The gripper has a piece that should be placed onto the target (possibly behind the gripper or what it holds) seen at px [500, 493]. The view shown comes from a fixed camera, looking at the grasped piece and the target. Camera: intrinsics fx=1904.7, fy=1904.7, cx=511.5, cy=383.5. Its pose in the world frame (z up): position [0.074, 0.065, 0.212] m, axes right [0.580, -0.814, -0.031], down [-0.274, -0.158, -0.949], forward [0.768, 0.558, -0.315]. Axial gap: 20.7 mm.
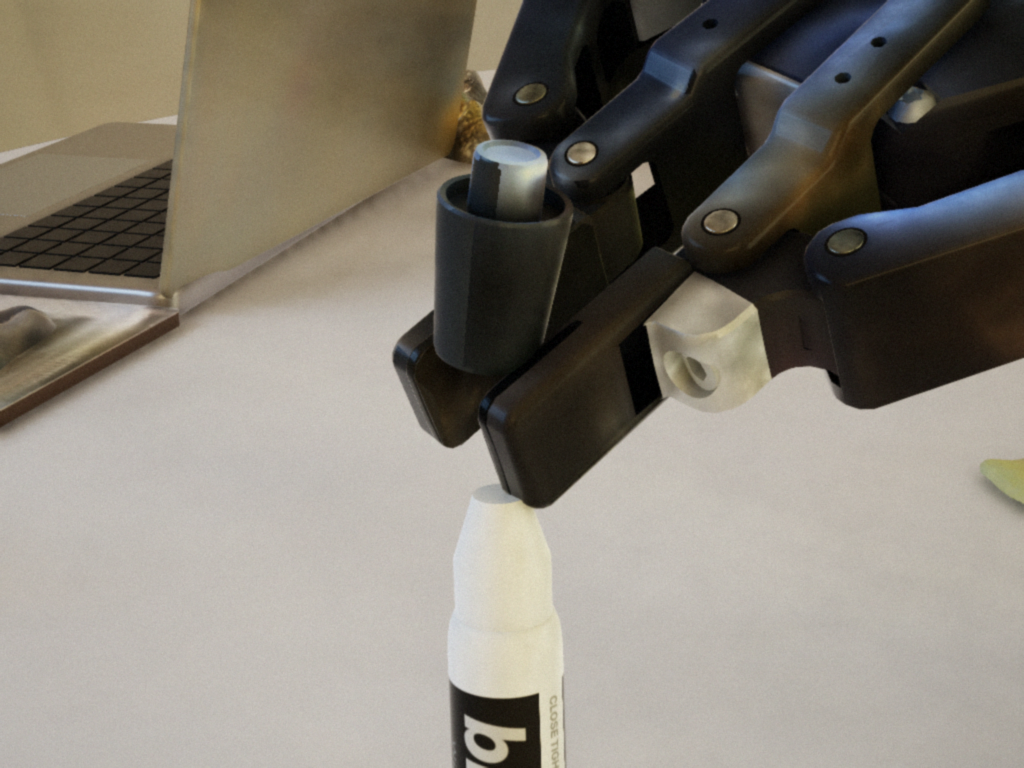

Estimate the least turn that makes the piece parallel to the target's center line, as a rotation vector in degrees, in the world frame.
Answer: [-12, 2, 0]
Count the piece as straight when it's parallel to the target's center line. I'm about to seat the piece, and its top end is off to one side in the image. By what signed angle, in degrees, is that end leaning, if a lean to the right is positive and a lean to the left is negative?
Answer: 8.3°
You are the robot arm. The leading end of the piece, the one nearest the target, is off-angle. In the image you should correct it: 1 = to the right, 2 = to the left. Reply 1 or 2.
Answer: 1
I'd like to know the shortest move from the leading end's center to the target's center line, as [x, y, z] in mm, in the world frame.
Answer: [-1.6, -2.7, 0.0]
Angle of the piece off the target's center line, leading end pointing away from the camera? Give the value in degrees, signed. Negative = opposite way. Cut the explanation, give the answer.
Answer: 9.0
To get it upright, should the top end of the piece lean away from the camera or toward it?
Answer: away
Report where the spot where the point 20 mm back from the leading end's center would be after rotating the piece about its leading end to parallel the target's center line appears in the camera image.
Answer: (481, 215)
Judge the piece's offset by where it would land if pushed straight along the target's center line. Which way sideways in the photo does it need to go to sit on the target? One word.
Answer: right
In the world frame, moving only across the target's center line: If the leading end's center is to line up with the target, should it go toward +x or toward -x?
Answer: -x
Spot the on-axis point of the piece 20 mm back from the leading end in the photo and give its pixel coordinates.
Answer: (502, 223)
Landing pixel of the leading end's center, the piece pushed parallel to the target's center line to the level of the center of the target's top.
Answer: (491, 486)
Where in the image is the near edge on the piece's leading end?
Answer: (486, 376)
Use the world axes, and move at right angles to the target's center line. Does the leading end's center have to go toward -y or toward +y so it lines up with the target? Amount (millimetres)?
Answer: 2.7 mm -y
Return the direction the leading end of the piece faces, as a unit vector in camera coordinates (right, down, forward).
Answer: [-0.12, 0.88, 0.45]
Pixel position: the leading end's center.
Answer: (486, 352)
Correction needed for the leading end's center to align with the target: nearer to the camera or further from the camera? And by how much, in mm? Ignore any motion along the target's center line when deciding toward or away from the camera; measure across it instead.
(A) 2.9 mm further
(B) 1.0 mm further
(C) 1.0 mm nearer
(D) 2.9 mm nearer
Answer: D
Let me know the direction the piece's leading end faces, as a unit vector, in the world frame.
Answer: [0.04, 0.21, -0.98]
